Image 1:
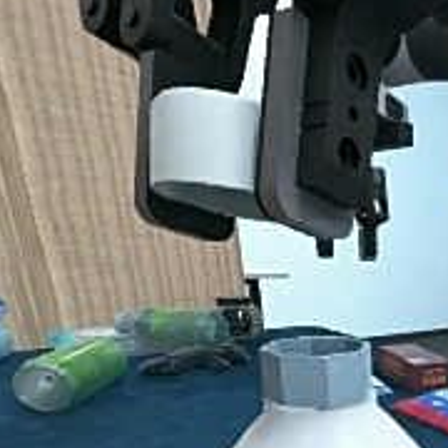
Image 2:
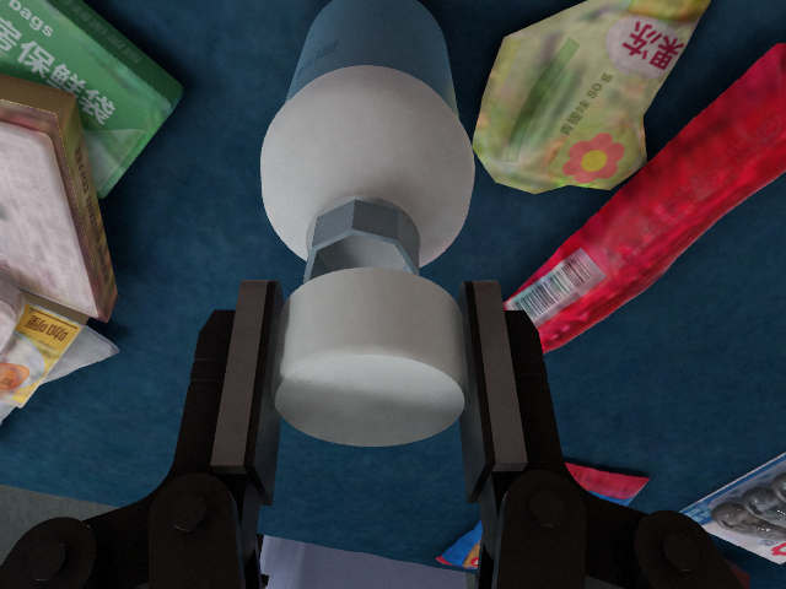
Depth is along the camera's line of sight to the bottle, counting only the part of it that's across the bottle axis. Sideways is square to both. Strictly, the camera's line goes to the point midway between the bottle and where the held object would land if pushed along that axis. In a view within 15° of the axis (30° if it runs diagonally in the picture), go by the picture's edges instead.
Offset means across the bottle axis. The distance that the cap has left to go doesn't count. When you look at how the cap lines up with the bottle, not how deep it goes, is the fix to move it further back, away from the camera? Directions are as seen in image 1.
Yes
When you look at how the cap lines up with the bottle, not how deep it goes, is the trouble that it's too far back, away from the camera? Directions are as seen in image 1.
No
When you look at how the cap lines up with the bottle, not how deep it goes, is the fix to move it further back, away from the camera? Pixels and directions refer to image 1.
Yes
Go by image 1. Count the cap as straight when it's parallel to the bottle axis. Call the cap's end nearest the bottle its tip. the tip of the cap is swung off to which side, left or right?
left
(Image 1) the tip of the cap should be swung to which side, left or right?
right
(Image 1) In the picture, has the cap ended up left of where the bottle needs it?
Yes
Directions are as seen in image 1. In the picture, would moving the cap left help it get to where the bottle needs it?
No
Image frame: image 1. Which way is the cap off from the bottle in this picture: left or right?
left
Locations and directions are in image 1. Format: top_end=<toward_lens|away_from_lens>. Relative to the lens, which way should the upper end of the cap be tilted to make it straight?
top_end=toward_lens
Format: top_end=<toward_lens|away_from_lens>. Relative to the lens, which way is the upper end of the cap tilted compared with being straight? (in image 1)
top_end=away_from_lens
